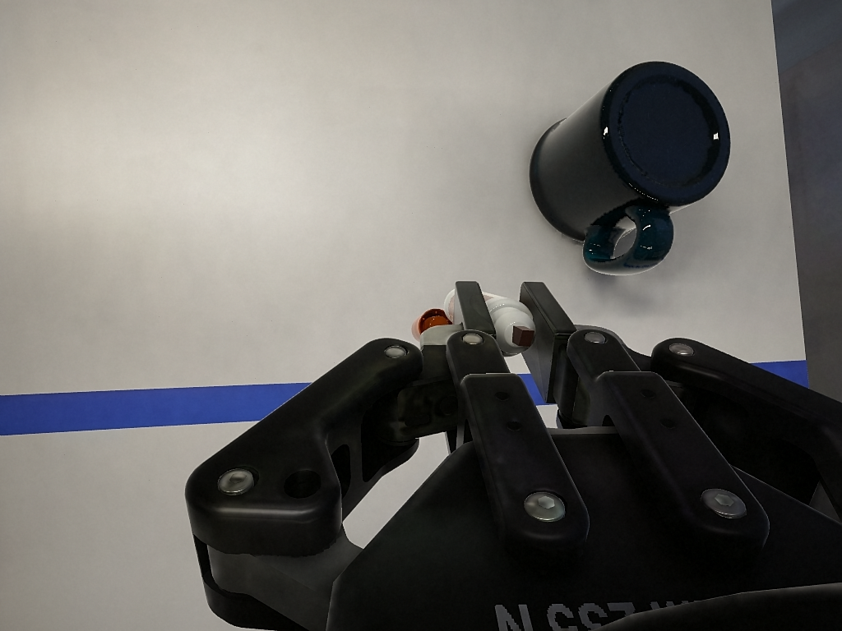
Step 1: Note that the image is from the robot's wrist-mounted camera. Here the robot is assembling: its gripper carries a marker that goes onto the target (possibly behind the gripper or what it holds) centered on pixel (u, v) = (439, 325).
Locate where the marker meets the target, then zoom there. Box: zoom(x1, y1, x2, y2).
zoom(390, 260, 490, 360)
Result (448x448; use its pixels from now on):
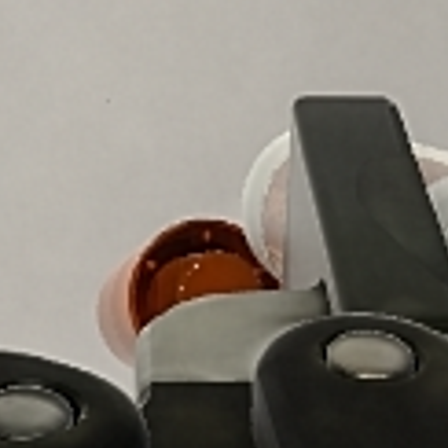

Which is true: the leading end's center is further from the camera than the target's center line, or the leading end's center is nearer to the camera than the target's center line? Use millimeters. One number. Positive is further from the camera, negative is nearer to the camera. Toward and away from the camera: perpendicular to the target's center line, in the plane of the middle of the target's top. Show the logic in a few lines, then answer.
Leading end at (326, 207), target at (221, 296)
Gap along the axis ≈ 19.0 mm
Pushed straight on, it lands at (272, 225)
Its miss has a component of 69.5 px further from the camera
Scale that way ≈ 8.76 px/mm
Offset = 69.5 / 8.76 = 7.9 mm
So: 7.9

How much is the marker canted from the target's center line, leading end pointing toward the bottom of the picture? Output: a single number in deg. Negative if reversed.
-7

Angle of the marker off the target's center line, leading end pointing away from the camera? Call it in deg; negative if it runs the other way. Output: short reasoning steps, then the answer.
Leading end at (326, 207)
10 mm back along its center line: (340, 215)
If it were straight, that would be at (357, 196)
The difference has a component of 20.6 px nearer to the camera
At about 9.64 px/mm, that's 20.6 / 9.64 = 2.1 mm
Its rear end leans asin(2.1 / 10) = 12° that way, so its leading end points further from the camera
So: 12

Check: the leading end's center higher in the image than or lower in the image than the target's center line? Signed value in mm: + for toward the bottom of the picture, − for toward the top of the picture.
-5.7
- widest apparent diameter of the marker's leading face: 172 px
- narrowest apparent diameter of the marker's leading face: 168 px
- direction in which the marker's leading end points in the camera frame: [-0.06, -0.09, 0.99]
